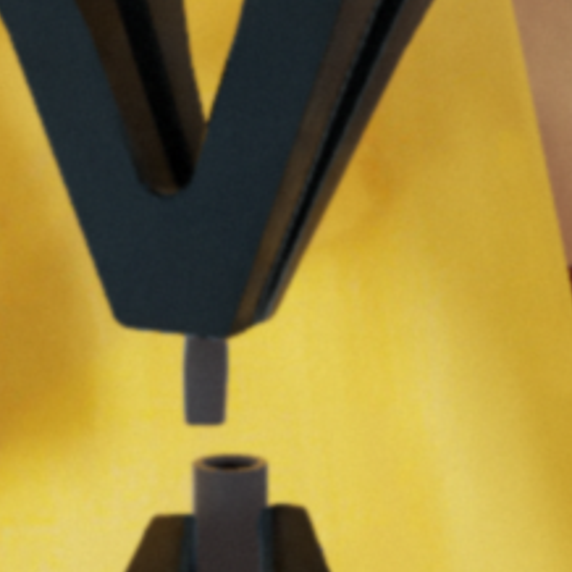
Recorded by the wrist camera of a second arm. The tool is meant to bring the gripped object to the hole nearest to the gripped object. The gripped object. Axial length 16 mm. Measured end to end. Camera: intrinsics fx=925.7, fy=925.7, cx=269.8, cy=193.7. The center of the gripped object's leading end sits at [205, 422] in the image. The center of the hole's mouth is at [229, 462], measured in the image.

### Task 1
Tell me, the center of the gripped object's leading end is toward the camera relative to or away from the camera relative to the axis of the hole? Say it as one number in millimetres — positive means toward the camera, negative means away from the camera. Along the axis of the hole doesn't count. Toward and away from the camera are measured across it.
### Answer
0.9
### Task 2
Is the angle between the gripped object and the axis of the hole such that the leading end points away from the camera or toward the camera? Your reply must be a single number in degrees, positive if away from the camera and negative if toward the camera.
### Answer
0
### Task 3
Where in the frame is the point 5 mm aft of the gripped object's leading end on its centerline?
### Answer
[205, 377]
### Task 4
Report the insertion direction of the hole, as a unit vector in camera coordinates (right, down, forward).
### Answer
[-0.02, 1.00, -0.07]
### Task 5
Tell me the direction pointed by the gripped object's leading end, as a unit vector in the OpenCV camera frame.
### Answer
[-0.01, 1.00, -0.07]
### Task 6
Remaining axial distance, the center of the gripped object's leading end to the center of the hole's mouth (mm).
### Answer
4.6 mm
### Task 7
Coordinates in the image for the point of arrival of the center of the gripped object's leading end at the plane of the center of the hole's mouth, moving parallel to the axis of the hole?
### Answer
[204, 464]
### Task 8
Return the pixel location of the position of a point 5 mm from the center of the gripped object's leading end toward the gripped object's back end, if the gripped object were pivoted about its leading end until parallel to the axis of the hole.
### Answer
[206, 377]
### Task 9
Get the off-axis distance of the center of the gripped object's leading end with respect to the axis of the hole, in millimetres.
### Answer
3.0 mm
